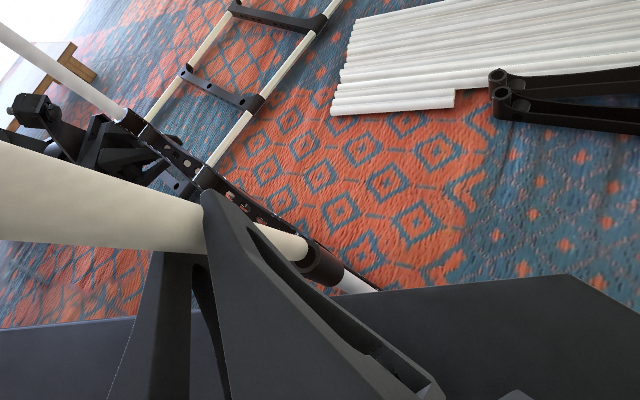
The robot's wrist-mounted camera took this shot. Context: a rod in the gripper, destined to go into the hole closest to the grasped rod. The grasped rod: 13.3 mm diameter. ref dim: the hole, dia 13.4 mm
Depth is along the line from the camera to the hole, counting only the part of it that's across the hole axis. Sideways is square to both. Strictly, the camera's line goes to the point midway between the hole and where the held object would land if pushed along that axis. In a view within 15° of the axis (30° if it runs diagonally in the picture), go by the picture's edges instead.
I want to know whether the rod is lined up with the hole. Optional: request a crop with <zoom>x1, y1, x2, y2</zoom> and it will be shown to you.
<zoom>240, 210, 340, 310</zoom>
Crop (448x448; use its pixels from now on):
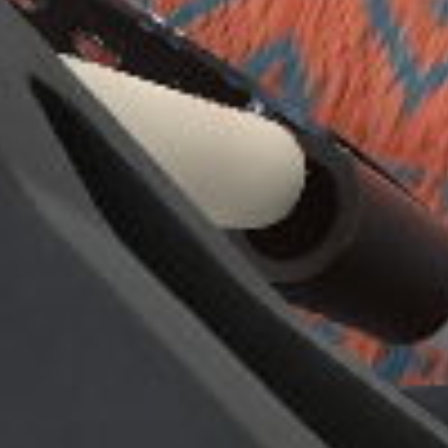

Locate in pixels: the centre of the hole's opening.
(290, 208)

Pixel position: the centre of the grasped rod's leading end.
(252, 172)

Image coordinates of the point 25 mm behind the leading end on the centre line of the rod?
(185, 159)

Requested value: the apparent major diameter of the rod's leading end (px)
110 px

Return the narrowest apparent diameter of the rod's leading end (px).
104 px

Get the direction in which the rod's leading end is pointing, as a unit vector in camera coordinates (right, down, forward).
[0.22, 0.19, 0.96]

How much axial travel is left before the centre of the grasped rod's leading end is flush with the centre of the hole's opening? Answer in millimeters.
5 mm

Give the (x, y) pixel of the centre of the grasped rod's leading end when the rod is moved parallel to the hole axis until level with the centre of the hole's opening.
(271, 184)

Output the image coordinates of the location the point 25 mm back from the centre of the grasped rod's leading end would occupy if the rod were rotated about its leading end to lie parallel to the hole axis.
(141, 104)

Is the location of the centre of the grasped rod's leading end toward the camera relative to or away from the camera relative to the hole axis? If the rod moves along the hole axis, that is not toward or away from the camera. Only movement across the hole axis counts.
away

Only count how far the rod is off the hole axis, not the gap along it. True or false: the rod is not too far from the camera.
False

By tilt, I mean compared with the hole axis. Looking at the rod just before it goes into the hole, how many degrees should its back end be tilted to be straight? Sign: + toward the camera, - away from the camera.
-19.0°

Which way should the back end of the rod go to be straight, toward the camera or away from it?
Away from the camera, by 19.0°.

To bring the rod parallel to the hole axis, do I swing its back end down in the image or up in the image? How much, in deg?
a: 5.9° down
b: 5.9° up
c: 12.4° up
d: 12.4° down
b

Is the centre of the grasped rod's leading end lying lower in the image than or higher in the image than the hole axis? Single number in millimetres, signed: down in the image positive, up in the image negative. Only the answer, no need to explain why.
-1

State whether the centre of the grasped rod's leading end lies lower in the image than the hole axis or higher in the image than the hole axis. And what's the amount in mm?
higher, 1 mm
